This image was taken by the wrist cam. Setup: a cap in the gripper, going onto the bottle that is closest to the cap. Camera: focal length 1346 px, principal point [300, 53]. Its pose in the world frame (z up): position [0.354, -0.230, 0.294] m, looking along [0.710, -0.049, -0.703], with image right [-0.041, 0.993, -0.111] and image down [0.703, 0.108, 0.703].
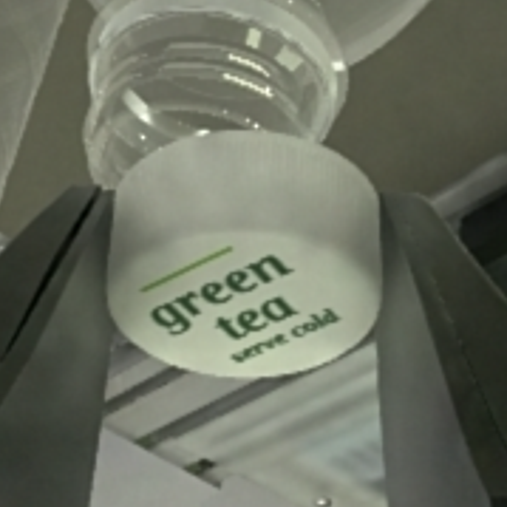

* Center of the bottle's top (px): [194, 176]

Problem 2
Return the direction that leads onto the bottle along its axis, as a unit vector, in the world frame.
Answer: [0.00, 0.00, -1.00]
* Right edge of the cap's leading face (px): [377, 229]

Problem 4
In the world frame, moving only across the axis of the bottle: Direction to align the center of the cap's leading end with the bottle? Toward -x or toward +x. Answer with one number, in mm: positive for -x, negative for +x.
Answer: 2.3
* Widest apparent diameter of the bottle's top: 216 px
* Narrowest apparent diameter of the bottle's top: 135 px
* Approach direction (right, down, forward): [0.11, -0.70, 0.70]
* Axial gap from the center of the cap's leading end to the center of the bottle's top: 3.1 mm

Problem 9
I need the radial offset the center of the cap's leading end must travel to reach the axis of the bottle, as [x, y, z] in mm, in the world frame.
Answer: [-2.3, -6.5, 0.0]

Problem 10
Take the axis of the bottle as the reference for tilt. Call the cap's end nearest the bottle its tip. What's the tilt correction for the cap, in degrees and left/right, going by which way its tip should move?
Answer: 7° right
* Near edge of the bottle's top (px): [206, 104]

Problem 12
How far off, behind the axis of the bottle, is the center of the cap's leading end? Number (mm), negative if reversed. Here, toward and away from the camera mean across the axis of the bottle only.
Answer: 1.5

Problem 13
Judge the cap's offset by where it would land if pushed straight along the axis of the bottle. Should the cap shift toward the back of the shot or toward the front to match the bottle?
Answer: Toward the front
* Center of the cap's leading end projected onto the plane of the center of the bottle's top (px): [250, 195]
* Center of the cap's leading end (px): [246, 216]
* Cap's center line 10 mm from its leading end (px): [244, 290]
